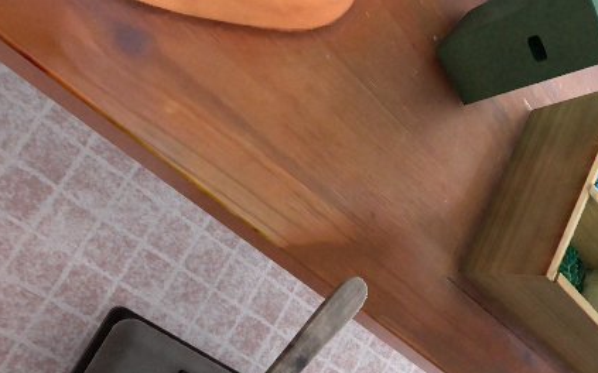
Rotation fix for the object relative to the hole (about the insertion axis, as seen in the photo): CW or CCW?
CW

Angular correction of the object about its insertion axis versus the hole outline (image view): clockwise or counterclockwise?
clockwise

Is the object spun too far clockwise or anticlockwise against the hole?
anticlockwise

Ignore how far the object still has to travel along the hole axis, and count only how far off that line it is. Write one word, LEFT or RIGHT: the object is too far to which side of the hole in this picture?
RIGHT

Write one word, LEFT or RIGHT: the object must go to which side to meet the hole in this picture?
LEFT

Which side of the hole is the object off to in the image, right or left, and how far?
Right, 4.0 mm

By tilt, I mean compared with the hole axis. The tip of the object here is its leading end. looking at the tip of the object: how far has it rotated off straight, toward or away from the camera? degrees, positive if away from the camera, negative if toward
+14°

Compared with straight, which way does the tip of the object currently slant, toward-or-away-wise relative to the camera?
Away from the camera

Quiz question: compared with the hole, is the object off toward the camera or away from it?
Toward it

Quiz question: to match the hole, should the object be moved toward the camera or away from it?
Away from it

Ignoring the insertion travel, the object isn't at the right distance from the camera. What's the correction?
Move it farther from the camera.
